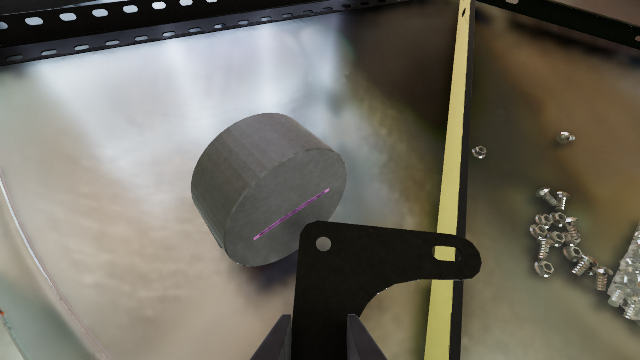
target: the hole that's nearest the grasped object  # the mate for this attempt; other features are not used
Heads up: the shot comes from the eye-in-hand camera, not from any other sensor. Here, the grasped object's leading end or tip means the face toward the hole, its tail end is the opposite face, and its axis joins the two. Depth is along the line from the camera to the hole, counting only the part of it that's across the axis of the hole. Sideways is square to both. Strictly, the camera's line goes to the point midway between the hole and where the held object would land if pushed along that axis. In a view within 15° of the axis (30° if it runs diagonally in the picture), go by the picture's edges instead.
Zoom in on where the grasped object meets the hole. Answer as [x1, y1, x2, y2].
[200, 80, 480, 360]
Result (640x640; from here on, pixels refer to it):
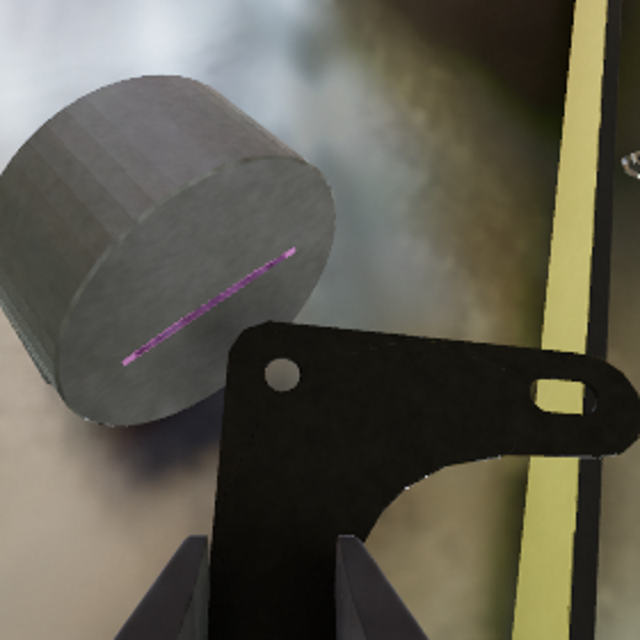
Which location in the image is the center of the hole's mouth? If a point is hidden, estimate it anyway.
(214, 302)
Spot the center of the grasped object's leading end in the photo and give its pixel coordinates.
(243, 330)
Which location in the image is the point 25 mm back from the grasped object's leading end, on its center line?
(333, 431)
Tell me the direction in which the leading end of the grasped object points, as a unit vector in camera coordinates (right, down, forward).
[-0.65, -0.64, 0.40]
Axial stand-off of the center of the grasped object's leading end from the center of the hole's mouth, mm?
9.3 mm
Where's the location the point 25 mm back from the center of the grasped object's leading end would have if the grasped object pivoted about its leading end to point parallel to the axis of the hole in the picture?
(332, 425)
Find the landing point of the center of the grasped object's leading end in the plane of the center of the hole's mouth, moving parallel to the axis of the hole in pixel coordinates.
(214, 299)
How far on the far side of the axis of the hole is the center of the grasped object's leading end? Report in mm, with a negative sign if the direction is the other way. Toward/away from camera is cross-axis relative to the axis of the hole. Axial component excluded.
-0.5
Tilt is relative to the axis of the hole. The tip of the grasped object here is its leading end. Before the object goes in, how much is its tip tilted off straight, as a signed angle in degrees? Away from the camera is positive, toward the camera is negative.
-8.8°
